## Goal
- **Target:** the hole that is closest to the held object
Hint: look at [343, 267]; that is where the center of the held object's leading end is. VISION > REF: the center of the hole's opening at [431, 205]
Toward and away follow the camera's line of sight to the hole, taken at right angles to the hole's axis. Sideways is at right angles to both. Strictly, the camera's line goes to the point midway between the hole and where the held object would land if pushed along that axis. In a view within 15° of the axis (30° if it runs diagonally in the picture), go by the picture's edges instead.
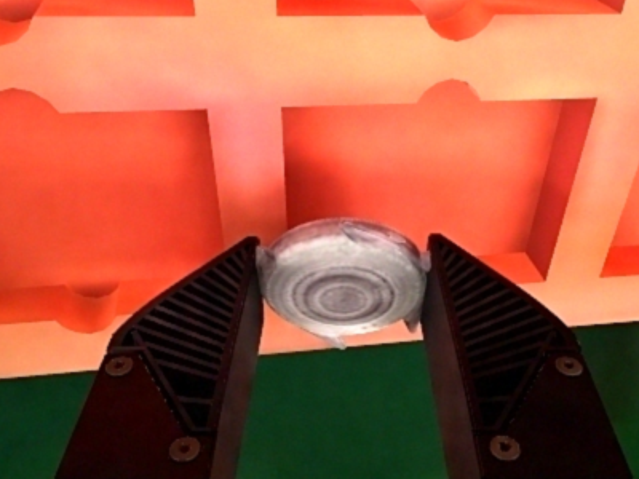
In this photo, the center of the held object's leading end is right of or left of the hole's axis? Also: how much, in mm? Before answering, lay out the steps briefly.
Leading end at [343, 267], hole at [431, 205]
Gap along the axis ≈ 14.1 mm
Pushed straight in, it lands at [334, 236]
Its miss has a component of 102.2 px left
Scale that way ≈ 3.65 px/mm
Offset = 102.2 / 3.65 = 28.0 mm
Answer: left, 28.0 mm
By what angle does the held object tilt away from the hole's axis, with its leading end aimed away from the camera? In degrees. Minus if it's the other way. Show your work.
Leading end at [343, 267]
10 mm back along its center line: [343, 298]
If it were straight, that would be at [349, 291]
The difference has a component of 5.7 px away from the camera
At about 3.08 px/mm, that's 5.7 / 3.08 = 1.9 mm
Its rear end leans asin(1.9 / 10) = 11° that way, so its leading end points towards the camera
Answer: -11
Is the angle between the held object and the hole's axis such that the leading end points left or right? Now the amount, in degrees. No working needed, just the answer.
right, 14°
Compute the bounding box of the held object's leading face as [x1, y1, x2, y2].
[262, 212, 423, 312]
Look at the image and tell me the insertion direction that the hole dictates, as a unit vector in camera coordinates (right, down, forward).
[-0.17, -0.60, 0.78]
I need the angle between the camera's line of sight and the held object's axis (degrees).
52°
